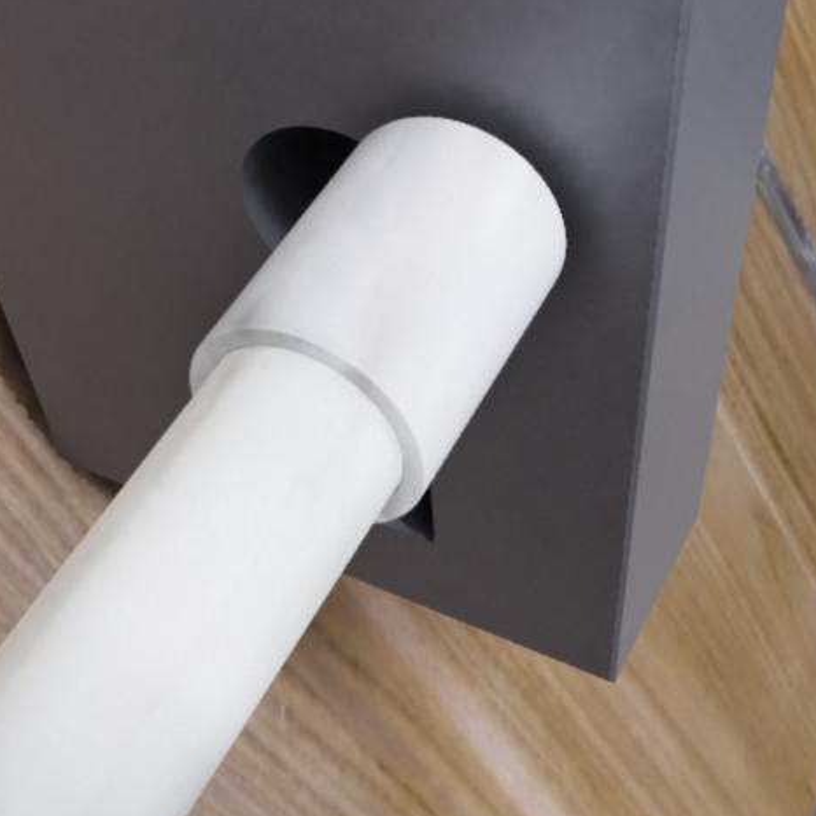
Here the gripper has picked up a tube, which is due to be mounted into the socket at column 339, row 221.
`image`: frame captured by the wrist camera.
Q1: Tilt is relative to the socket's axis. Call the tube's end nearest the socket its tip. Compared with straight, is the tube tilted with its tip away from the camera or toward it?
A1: It's tilted with its tip away from the camera.
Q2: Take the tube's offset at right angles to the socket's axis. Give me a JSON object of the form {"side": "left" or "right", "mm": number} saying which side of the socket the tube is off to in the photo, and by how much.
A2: {"side": "right", "mm": 13.3}
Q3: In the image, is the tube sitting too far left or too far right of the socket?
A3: Right
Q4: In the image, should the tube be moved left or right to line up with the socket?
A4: Left
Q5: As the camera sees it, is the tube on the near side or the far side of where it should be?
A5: the near side
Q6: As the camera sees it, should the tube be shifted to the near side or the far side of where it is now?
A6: the far side
